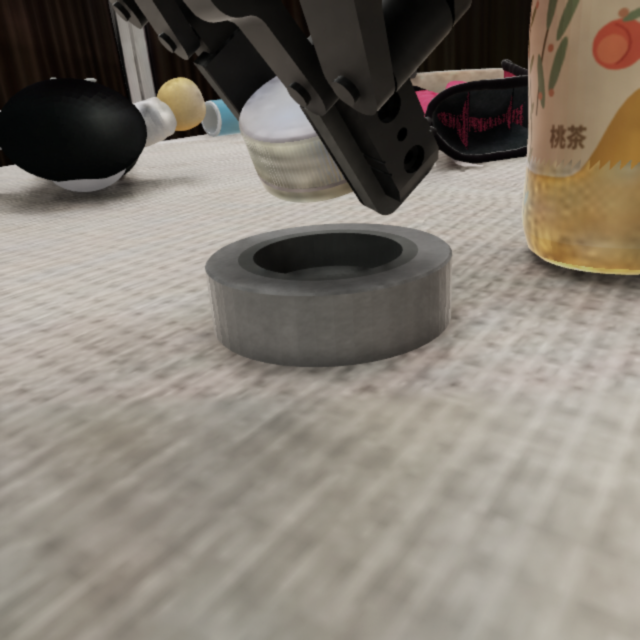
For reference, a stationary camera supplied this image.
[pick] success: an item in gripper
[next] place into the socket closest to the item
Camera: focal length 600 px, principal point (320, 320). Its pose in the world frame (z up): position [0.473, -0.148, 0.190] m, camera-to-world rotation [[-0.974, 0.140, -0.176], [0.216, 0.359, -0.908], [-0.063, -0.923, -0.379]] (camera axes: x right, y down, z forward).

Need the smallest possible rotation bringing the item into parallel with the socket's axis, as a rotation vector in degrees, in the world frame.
[21, -19, 0]
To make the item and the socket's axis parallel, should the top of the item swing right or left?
Right
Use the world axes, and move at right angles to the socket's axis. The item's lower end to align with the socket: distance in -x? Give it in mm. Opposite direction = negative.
-2.9
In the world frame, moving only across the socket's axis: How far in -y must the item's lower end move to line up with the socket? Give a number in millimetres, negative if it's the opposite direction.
-3.0
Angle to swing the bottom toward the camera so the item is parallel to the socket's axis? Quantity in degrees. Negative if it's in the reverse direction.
25.4
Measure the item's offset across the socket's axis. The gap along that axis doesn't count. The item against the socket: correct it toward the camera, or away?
toward the camera
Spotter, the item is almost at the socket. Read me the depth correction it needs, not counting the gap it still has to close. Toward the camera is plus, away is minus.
+3.6 mm
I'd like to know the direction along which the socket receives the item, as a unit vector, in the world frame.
[0.00, 0.00, -1.00]
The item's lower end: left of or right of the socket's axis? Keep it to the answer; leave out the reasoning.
Right
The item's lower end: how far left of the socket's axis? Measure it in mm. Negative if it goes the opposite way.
-2.2
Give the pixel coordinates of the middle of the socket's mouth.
(327, 251)
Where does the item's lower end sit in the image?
(329, 154)
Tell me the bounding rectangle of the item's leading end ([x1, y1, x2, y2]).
[260, 112, 403, 203]
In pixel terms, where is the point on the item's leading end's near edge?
(341, 197)
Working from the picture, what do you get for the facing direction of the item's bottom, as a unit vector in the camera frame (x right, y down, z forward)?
[0.29, 0.64, 0.71]
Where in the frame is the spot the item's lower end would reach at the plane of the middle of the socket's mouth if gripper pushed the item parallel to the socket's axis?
(335, 247)
